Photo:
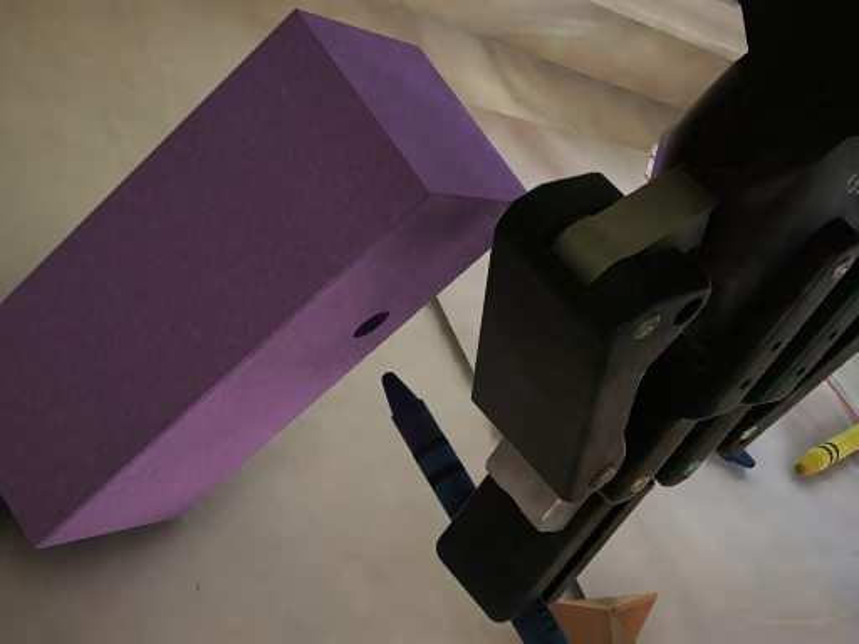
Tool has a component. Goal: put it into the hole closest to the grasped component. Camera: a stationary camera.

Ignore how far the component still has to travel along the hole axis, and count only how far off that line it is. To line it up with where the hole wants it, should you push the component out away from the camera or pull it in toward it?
Pull in
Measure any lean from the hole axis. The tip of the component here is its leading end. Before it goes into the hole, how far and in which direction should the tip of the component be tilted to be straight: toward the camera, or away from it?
3° toward the camera
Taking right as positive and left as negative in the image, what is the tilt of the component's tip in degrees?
4°
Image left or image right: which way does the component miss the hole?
Image left
